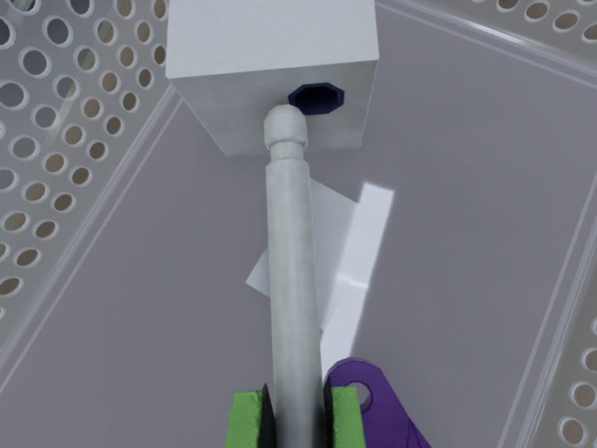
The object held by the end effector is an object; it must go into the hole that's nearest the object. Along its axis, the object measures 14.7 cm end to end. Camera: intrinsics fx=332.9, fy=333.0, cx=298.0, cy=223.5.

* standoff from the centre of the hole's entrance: 5.2 mm
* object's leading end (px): x=285, y=111
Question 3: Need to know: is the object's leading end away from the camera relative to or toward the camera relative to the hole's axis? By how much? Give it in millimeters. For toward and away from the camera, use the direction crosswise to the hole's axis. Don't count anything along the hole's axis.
toward, 3.2 mm
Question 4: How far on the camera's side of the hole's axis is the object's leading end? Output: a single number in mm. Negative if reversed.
3.2
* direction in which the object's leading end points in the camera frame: [-0.05, -0.98, 0.19]
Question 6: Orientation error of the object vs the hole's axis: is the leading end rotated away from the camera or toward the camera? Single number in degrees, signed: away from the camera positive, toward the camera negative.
-1
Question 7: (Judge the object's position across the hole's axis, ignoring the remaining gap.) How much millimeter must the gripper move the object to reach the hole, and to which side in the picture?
9.6 mm to the right
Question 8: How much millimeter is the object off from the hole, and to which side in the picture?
9.6 mm to the left
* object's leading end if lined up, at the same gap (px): x=317, y=115
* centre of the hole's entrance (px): x=316, y=100
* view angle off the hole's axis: 58°
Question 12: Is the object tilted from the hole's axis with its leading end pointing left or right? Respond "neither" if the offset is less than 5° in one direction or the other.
neither
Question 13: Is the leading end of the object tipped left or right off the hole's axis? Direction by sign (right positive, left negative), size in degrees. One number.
-1
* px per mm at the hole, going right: 3.2
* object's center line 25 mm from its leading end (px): x=289, y=192
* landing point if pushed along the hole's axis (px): x=284, y=95
